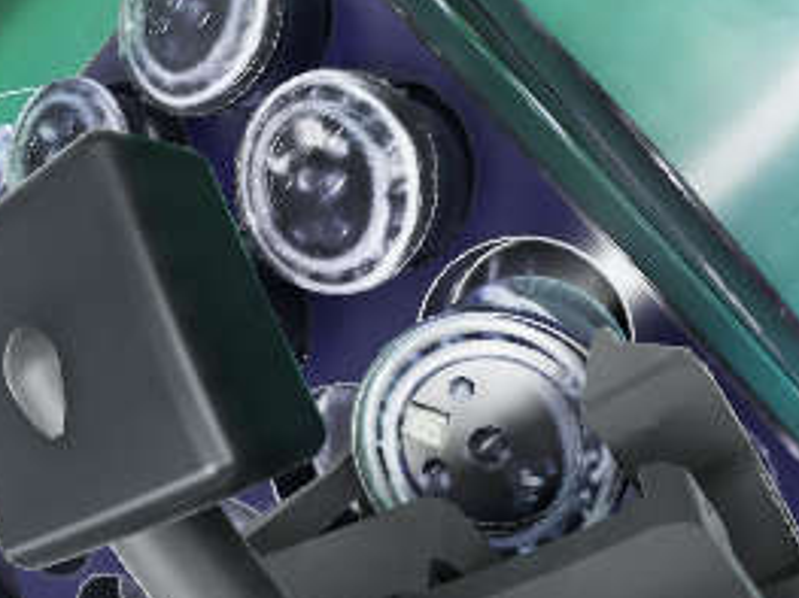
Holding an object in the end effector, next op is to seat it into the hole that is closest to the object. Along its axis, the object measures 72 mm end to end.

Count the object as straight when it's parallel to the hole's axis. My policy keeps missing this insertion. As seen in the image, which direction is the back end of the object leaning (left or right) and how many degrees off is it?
Right, 2.0 degrees
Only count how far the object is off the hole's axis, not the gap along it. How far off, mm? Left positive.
-4 mm
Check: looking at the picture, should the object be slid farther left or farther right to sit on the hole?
Farther left
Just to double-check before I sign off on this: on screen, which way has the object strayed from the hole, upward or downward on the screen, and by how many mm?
Downward, 10 mm
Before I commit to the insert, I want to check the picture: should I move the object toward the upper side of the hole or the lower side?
Move it toward the upper side in the picture.
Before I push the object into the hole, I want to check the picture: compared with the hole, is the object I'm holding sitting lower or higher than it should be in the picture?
lower
